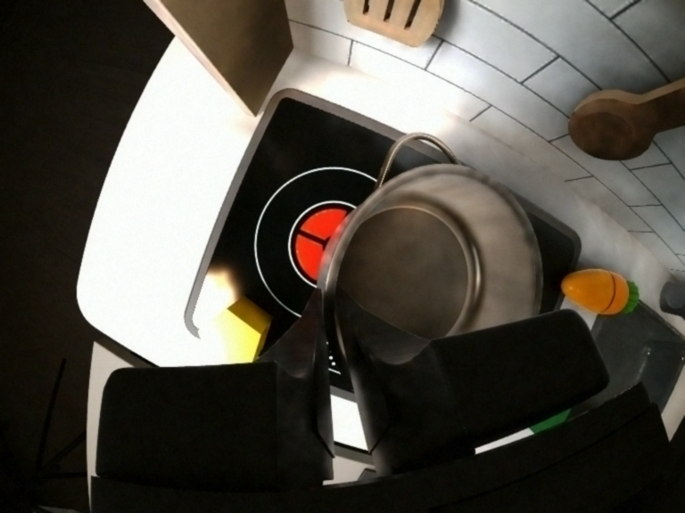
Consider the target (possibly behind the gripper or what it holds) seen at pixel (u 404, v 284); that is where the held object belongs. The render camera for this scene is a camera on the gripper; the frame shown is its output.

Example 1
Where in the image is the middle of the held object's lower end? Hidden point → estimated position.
(406,285)

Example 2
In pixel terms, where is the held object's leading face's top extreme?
(406,198)

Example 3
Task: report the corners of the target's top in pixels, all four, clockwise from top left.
(282,95), (578,242), (489,432), (189,324)

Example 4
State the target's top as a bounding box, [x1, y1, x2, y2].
[189, 95, 578, 432]

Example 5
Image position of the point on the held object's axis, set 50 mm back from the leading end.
(453,298)

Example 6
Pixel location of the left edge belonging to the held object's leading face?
(321,288)

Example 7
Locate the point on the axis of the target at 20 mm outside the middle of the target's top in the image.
(411,289)

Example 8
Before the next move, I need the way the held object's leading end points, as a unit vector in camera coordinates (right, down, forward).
[-0.26, -0.05, 0.96]

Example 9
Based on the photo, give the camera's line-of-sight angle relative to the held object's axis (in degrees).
28°

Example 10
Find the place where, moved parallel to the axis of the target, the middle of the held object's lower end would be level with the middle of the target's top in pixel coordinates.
(396,277)

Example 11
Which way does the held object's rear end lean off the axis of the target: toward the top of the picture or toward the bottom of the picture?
Up

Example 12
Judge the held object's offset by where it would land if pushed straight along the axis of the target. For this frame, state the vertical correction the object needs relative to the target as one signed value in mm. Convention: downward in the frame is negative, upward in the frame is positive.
-4.9 mm

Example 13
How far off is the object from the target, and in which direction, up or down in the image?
4.9 mm up

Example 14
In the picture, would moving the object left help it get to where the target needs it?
No

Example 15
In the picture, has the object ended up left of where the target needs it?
Yes

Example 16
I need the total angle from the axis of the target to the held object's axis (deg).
13°
